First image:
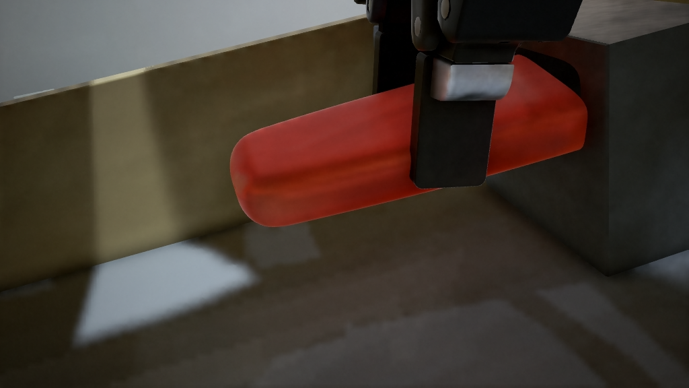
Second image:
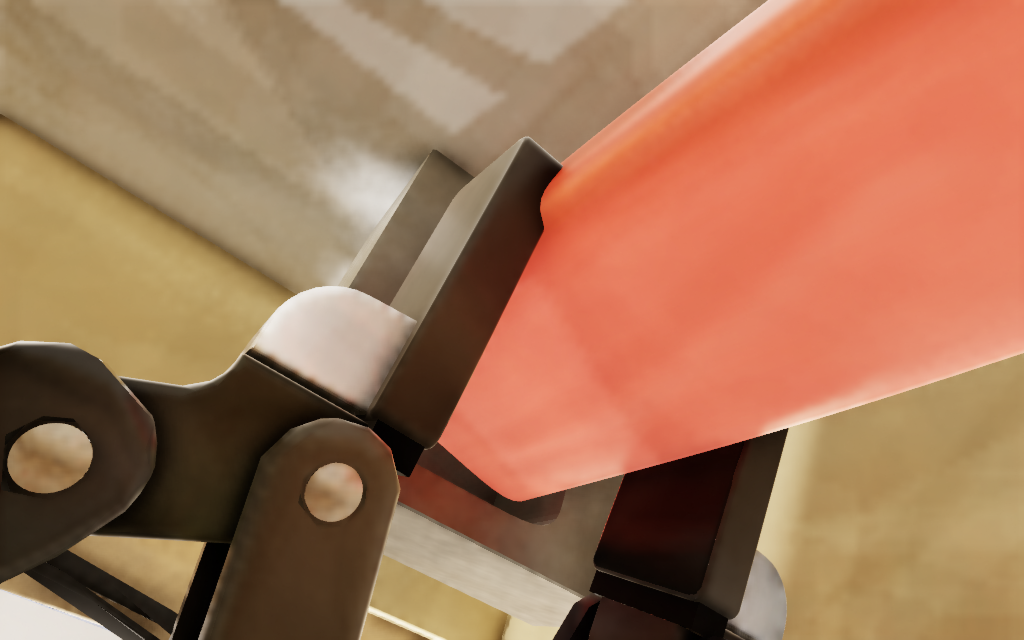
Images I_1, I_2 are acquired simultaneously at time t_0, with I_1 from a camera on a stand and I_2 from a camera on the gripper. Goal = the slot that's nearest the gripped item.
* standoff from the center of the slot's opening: 0.2 mm
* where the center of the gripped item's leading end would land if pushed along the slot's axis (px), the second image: [461, 404]
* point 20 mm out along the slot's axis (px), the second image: [534, 409]
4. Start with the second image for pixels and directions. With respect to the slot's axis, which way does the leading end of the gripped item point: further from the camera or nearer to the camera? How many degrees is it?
0 degrees
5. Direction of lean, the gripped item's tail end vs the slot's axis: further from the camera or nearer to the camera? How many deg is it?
0 degrees
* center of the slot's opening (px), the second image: [476, 435]
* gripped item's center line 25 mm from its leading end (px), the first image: [478, 118]
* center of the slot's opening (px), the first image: [539, 83]
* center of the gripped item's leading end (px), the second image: [461, 404]
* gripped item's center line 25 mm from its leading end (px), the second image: [533, 365]
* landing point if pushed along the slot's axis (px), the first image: [548, 98]
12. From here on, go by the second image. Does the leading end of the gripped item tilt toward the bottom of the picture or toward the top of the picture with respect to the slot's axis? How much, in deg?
0 degrees
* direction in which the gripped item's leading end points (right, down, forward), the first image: [0.95, -0.28, 0.14]
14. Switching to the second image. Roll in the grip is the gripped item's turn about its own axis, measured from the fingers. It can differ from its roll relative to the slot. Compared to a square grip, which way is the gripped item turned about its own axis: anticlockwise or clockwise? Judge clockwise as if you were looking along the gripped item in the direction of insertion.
clockwise
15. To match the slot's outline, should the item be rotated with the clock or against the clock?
against
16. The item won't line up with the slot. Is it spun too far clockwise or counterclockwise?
It's spun 12° too far clockwise.
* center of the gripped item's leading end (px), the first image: [547, 99]
